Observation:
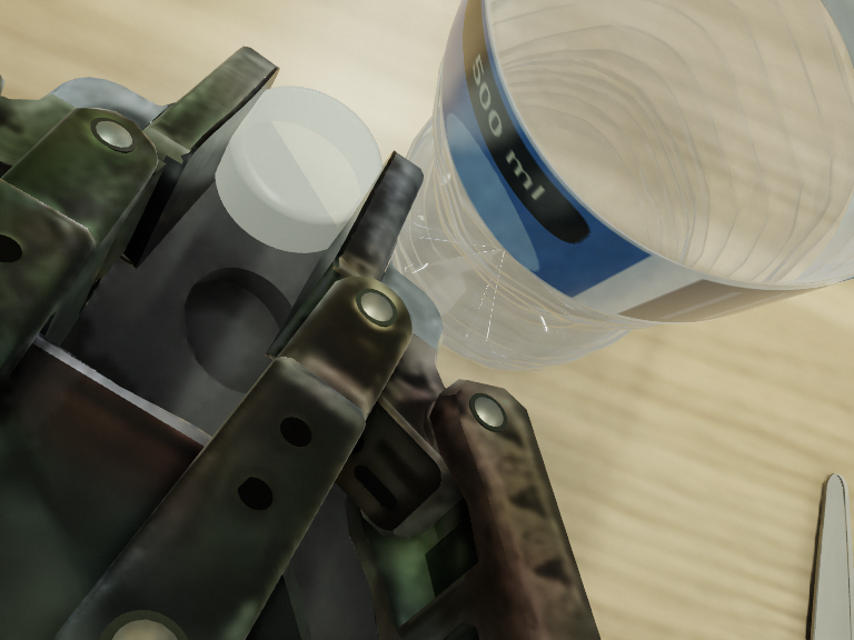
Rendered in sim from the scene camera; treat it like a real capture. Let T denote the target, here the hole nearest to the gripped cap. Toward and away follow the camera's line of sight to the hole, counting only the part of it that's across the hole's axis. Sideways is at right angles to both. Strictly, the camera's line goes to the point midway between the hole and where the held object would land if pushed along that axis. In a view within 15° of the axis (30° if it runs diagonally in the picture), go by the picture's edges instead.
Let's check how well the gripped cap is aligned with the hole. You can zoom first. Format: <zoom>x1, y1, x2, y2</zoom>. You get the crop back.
<zoom>0, 20, 450, 470</zoom>
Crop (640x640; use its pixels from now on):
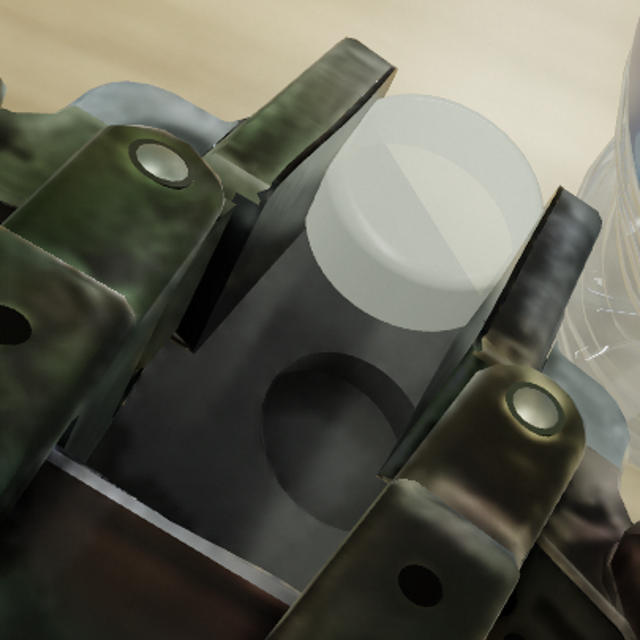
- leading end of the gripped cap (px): x=412, y=235
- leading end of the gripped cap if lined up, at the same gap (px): x=493, y=346
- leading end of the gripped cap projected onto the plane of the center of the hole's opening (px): x=276, y=345
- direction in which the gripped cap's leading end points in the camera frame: [-0.43, 0.39, 0.82]
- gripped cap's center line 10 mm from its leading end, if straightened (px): x=461, y=196

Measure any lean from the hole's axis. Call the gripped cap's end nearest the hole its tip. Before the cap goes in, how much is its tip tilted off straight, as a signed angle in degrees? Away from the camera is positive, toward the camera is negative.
+11°

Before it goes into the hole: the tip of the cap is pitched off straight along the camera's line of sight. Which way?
Away from the lens
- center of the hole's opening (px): x=348, y=440
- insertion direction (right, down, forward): [-0.65, 0.34, 0.68]

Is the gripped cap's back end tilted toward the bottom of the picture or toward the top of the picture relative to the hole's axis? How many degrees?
up, 11°

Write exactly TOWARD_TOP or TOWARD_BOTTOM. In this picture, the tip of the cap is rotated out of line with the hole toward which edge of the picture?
TOWARD_BOTTOM
